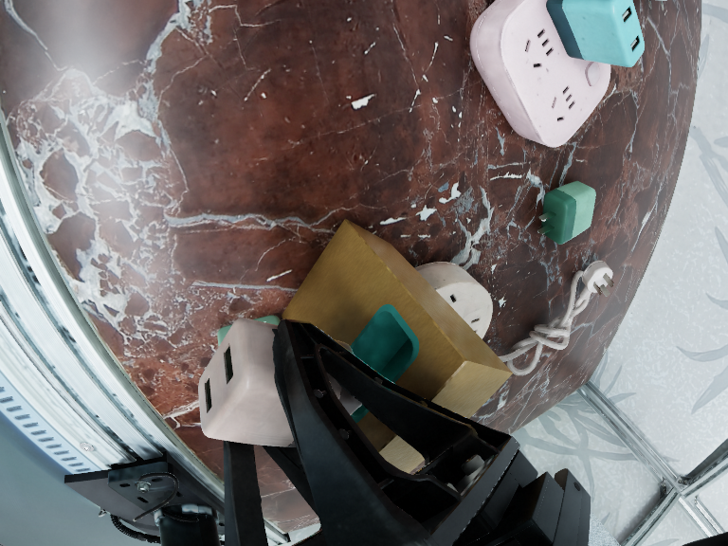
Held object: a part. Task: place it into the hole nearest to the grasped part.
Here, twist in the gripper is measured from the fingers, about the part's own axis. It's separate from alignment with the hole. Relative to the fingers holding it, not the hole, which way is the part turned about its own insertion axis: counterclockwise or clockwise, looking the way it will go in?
Clockwise

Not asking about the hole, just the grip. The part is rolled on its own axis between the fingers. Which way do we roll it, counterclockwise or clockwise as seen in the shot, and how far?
Counterclockwise, 2°

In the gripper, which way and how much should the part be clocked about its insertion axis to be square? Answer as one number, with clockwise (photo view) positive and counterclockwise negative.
-2°

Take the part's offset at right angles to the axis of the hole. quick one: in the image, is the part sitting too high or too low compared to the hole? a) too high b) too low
b

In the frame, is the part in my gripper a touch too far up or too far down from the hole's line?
down

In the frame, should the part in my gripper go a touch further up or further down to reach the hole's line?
up

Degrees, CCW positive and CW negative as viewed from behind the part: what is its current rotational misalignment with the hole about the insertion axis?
-7°

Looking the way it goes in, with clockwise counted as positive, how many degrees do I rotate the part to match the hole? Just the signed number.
-7
